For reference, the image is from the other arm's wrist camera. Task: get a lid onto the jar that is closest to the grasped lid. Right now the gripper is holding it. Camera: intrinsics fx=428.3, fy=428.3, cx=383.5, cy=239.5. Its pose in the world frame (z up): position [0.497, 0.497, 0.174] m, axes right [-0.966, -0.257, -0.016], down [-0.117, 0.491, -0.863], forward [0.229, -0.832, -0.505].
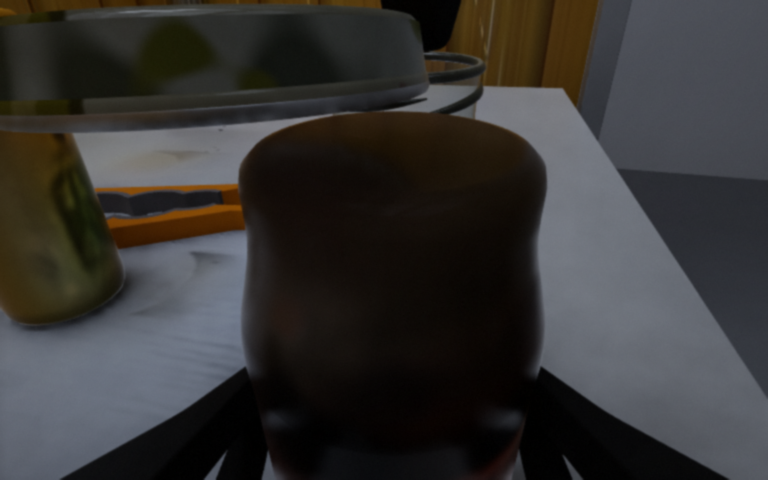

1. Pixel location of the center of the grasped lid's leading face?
(233,99)
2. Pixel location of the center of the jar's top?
(391,141)
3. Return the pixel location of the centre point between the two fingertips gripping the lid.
(229,63)
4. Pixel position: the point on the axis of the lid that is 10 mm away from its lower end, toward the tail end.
(219,25)
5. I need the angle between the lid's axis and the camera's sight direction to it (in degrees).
86°
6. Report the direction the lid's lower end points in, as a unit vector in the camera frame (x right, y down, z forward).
[0.04, 0.92, 0.40]
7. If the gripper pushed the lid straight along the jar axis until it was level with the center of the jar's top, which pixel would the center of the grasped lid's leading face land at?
(243,157)
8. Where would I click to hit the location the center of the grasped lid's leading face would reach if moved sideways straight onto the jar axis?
(390,87)
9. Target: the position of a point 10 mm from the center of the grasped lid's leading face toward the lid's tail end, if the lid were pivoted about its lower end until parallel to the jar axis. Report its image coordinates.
(219,25)
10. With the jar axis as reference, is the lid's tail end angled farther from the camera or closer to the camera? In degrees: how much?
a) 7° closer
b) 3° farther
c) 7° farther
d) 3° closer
c
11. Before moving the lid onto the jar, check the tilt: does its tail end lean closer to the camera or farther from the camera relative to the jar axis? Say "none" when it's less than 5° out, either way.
farther
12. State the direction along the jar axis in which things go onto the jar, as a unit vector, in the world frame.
[0.00, 0.00, -1.00]
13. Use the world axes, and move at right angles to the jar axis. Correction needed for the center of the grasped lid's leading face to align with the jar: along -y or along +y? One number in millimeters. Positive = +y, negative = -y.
-13.1
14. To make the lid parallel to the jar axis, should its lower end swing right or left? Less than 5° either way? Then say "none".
none
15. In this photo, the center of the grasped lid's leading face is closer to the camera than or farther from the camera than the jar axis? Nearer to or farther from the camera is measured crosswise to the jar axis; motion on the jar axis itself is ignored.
closer
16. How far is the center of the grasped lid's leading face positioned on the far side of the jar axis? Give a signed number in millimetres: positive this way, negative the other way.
-3.5
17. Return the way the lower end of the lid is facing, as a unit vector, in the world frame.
[-0.06, 0.11, -0.99]
